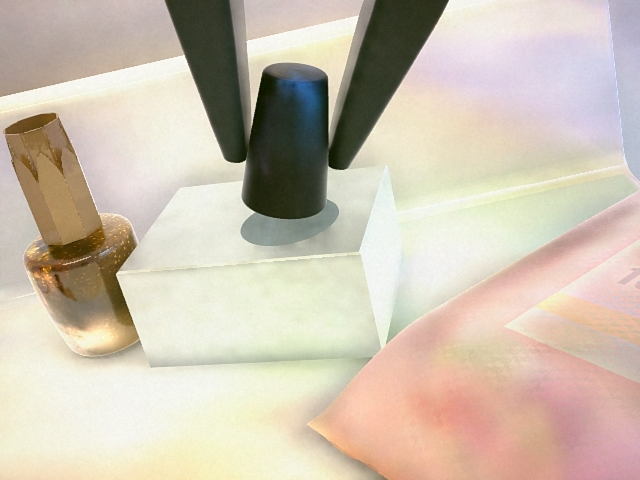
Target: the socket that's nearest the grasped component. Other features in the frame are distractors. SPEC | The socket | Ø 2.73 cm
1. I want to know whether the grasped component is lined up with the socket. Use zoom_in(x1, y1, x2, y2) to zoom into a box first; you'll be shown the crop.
zoom_in(110, 0, 420, 310)
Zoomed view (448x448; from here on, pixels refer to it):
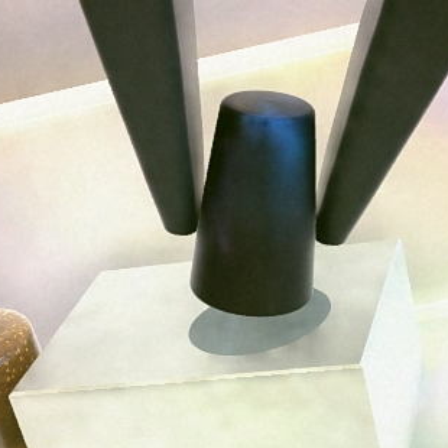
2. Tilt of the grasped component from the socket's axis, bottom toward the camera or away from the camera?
Away
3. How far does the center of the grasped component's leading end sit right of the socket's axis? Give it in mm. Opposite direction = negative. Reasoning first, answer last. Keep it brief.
Bottom at [251, 289], socket at [259, 318]
Gap along the axis ≈ 6.2 mm
Pushed straight in, it lands at [258, 319]
Its miss has a component of 1.0 px left
Scale that way ≈ 5.34 px/mm
Offset = 1.0 / 5.34 = 0.2 mm
Answer: -0.2
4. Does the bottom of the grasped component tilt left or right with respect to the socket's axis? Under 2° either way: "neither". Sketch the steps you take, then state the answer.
Bottom at [251, 289]
30 mm back along its center line: [265, 135]
If it were straight, that would be at [212, 137]
The difference has a component of 51.7 px right
At about 5.75 px/mm, that's 51.7 / 5.75 = 9.0 mm
Its top leans asin(9.0 / 30) = 17° that way, so its bottom points left
Answer: Left
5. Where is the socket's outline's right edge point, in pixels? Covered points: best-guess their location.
[330, 300]
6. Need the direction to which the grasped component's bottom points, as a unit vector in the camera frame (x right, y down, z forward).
[-0.10, 0.87, 0.48]
